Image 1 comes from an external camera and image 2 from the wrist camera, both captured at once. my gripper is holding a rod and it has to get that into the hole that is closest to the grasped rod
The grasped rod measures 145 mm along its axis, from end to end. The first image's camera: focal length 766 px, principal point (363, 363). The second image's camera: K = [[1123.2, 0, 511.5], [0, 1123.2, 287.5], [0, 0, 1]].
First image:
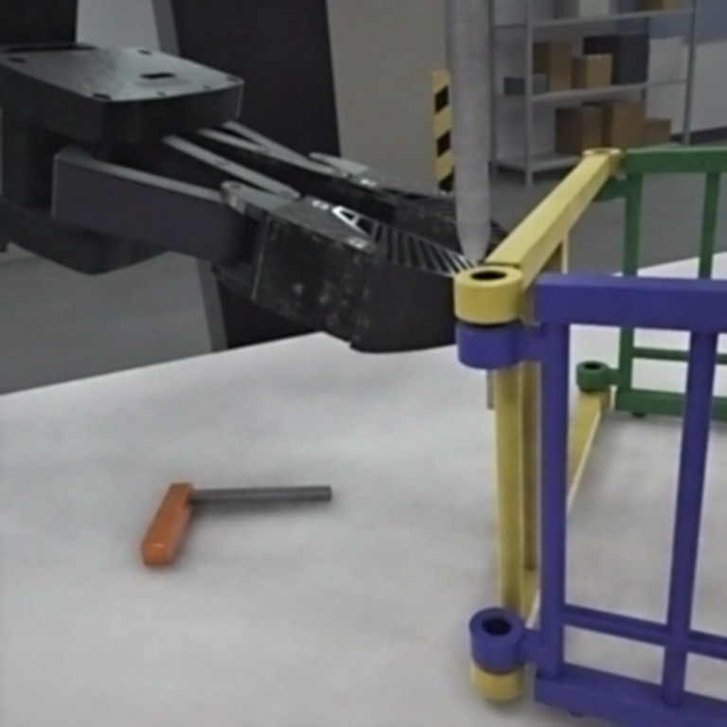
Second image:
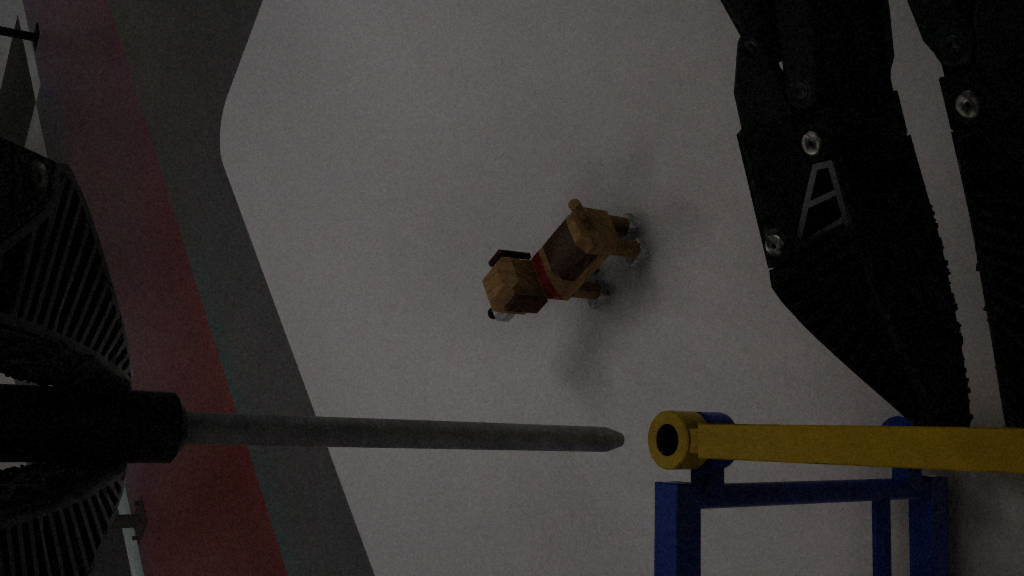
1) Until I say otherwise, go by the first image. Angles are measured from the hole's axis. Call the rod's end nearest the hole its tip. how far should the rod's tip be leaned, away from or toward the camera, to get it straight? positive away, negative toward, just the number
+2°
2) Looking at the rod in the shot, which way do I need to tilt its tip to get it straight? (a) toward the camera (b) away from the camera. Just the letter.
b
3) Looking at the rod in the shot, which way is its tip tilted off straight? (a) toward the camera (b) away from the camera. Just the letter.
a
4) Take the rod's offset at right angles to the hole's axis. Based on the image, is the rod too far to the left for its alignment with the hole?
Yes
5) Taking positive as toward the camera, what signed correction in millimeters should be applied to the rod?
-9.6 mm
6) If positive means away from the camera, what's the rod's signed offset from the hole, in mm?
-9.6 mm
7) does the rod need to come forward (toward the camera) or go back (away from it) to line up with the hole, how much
back, 9.6 mm
